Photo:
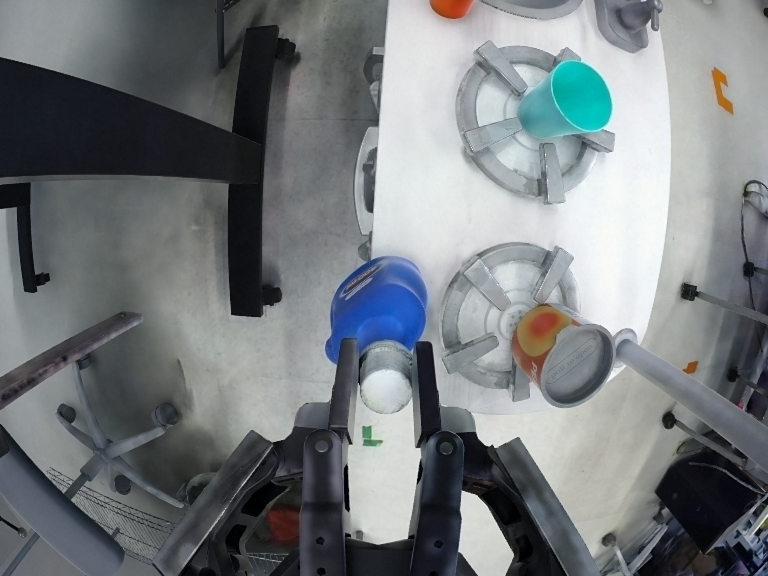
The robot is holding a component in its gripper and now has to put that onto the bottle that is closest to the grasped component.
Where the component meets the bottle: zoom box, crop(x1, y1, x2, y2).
crop(340, 310, 440, 410)
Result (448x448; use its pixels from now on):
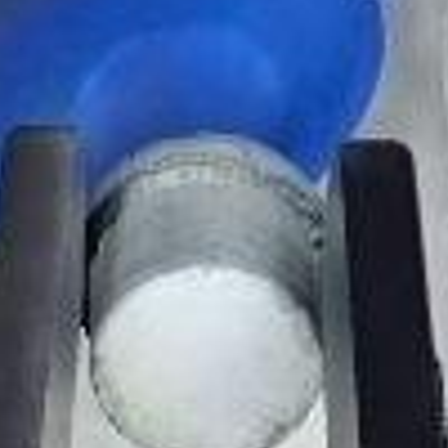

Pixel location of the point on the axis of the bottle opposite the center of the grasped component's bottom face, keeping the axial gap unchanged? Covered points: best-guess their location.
(153, 257)

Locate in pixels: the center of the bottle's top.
(154, 171)

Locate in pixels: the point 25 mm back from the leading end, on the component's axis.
(206, 374)

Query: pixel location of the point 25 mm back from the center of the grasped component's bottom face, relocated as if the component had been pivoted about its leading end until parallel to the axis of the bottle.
(212, 390)

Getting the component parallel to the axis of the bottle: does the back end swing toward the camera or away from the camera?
away

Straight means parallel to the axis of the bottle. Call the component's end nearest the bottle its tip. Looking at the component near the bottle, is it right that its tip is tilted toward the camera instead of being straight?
No

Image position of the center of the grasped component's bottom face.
(204, 252)

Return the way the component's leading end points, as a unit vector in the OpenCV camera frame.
[0.00, -0.18, 0.98]

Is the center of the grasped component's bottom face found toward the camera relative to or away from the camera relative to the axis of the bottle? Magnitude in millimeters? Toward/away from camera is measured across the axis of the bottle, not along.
0 mm

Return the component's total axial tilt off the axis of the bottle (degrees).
4 deg
